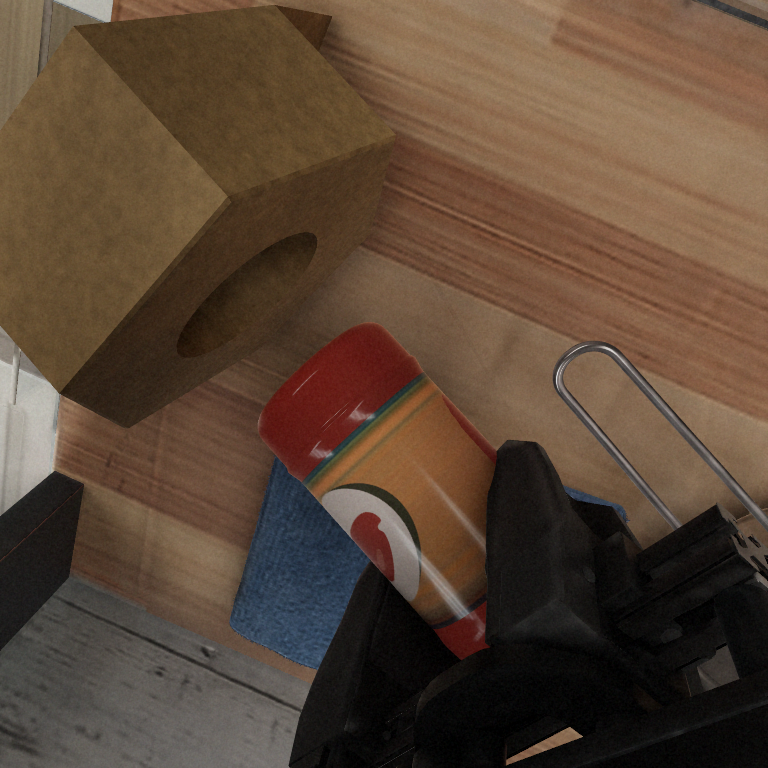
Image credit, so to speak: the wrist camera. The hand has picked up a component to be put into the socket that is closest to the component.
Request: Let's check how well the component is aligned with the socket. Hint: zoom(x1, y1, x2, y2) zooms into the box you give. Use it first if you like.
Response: zoom(80, 100, 550, 570)
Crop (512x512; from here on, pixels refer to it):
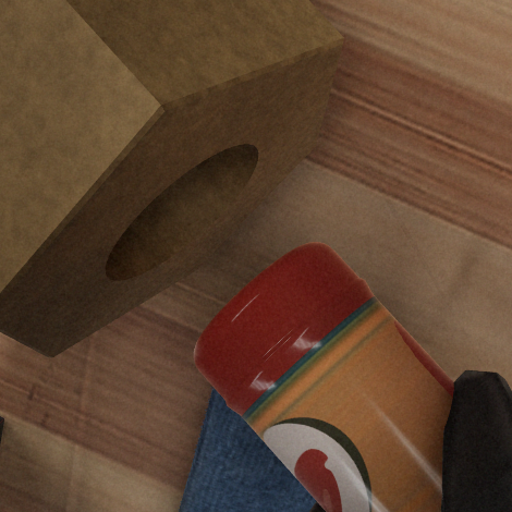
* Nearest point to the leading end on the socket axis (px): [253, 291]
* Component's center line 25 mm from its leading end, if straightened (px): [342, 393]
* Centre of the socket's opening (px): [185, 214]
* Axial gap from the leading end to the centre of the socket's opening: 19 mm
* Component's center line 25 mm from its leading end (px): [342, 392]
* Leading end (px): [253, 294]
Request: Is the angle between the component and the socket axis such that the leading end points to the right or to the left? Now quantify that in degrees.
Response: 0.3 deg left
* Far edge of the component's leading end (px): [261, 303]
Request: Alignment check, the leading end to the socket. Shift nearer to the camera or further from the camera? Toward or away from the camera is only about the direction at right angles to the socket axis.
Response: Nearer
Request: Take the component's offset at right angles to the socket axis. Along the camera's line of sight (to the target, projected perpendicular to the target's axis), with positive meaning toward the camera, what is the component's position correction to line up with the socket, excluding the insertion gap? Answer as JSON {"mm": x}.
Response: {"mm": 3}
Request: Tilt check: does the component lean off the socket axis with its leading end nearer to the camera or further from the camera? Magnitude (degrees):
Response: 0.8 deg further
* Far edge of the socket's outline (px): [201, 233]
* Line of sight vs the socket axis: 73.6 deg
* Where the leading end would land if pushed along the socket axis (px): [186, 219]
